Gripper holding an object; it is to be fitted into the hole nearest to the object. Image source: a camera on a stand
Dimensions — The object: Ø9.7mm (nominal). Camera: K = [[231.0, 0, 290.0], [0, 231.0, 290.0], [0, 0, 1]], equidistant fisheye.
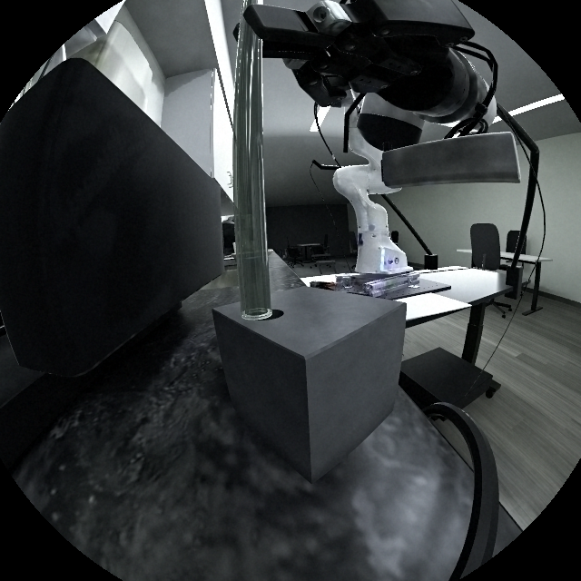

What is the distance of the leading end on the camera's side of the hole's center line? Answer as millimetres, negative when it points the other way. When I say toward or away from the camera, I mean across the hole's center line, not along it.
7.3
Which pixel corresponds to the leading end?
x=256, y=314
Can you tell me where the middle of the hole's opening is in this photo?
x=266, y=314
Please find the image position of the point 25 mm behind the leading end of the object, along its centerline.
x=250, y=234
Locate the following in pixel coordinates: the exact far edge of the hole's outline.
x=265, y=309
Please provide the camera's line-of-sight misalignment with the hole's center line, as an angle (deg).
72
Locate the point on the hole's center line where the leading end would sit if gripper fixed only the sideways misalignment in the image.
x=265, y=307
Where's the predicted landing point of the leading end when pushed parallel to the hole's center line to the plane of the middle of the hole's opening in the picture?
x=257, y=322
